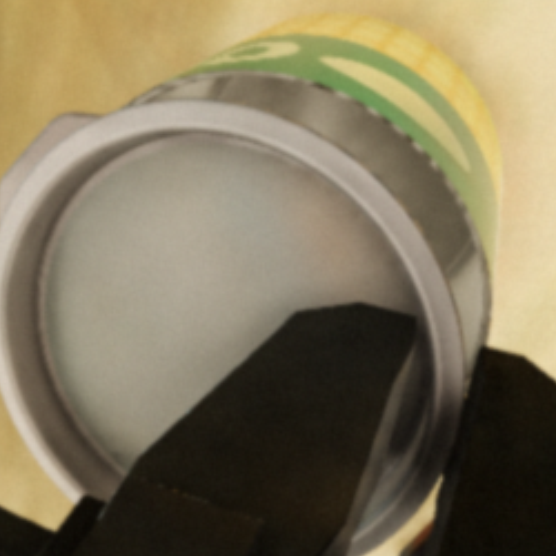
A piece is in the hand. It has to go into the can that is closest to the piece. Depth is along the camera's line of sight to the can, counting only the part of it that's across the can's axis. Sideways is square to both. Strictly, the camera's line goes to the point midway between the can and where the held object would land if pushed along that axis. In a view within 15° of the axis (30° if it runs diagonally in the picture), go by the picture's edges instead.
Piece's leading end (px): [221, 345]
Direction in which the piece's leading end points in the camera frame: [0.29, -0.23, 0.93]
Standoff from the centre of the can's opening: 11.9 mm
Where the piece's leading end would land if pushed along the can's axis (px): [251, 301]

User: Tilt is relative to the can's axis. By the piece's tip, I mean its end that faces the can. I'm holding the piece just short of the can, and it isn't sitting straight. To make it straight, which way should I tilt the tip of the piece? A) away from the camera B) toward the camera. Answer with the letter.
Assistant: B

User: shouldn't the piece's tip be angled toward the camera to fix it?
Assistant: yes

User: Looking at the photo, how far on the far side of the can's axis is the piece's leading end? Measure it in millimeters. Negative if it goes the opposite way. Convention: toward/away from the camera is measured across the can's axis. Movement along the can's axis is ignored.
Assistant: +2.5

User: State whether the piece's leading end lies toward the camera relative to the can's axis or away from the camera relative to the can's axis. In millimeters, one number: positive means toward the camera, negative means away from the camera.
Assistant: -2.5
